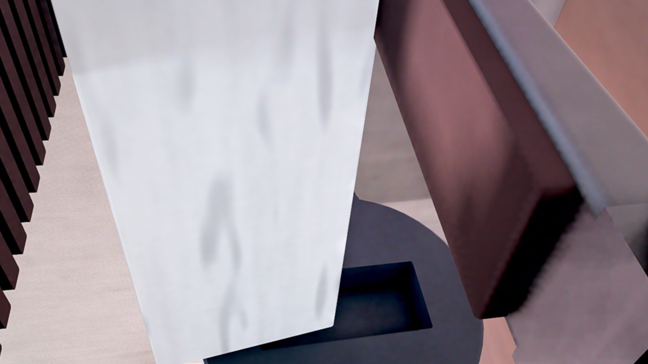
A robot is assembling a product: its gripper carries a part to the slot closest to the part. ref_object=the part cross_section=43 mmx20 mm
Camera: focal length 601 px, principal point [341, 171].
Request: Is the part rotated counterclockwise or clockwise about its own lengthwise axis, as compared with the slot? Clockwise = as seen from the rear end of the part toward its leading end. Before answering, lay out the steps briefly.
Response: Across its leading end, its midline runs from [152, 333] to [322, 293]
Matched to the slot, that would run from [152, 323] to [324, 303]
So it's rolled about 8° counterclockwise
Answer: counterclockwise

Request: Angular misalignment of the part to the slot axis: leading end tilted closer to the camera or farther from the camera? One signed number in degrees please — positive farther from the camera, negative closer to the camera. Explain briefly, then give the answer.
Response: If it were straight, the part would be seen about 31° from end-on
It's seen about 31° from end-on
Its rear end leans 31 - 31 = 0°
Answer: 0

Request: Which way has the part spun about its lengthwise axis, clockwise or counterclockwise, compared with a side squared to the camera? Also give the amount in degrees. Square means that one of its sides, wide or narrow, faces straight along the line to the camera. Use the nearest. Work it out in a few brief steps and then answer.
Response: Across its leading end, its midline runs from [152, 333] to [322, 293]
Square to the camera, that would run from [152, 321] to [325, 304]
So it's rolled about 9° counterclockwise
Answer: counterclockwise, 9°

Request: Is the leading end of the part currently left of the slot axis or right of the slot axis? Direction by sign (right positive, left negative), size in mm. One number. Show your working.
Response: Leading end at [240, 313], slot at [341, 302]
Gap along the axis ≈ 0.7 mm
Pushed straight in, it lands at [241, 314]
Its miss has a component of 100.2 px left
Scale that way ≈ 3.9 px/mm
Offset = 100.2 / 3.9 = 25.7 mm
Answer: -25.7

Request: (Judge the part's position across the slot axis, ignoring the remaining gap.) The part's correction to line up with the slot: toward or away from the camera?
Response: Away

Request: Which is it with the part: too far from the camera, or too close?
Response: Too close to the camera, 4.1 mm.

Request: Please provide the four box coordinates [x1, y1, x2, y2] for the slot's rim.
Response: [253, 260, 433, 350]

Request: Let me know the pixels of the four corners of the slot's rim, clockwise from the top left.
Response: [253, 278], [412, 260], [433, 327], [260, 350]

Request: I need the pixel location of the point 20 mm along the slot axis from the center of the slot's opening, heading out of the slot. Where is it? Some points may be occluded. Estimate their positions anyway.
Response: [348, 257]

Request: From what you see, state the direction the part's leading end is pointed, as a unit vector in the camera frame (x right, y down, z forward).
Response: [-0.09, 0.69, 0.72]

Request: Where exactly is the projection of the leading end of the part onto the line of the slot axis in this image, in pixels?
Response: [341, 301]

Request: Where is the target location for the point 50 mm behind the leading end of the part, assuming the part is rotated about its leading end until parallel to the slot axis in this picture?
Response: [230, 177]

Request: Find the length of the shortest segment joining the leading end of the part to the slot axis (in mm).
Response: 26.0 mm
